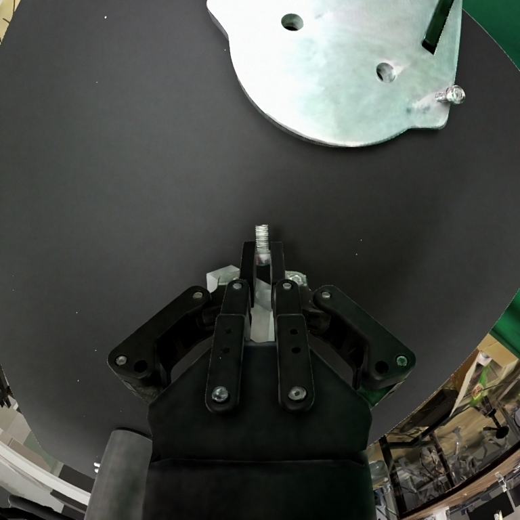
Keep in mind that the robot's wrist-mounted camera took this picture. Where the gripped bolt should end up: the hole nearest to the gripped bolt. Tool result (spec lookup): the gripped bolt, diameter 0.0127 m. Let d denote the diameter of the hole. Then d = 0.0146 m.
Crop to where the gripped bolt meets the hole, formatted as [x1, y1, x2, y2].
[200, 210, 330, 340]
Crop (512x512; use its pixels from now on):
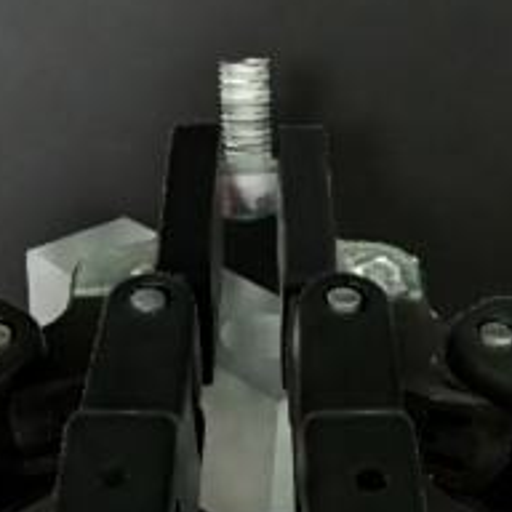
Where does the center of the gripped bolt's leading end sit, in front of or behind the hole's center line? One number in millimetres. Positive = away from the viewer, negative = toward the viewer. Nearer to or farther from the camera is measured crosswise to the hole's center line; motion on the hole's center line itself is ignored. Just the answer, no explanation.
2.1
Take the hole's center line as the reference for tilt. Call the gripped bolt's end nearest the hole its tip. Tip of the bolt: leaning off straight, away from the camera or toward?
Toward
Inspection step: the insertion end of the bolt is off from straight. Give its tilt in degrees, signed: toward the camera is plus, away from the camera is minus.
11°
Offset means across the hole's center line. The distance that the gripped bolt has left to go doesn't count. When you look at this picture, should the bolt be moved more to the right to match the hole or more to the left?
right
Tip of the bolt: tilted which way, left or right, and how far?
4° to the right
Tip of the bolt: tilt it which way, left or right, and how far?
4° to the left
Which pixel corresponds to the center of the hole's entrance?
(262, 335)
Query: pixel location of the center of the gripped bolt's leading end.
(248, 211)
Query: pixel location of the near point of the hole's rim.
(262, 358)
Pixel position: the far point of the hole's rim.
(263, 313)
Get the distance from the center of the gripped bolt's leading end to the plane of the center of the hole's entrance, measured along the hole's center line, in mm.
21.7
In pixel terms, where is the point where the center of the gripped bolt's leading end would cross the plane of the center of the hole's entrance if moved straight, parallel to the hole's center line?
(243, 327)
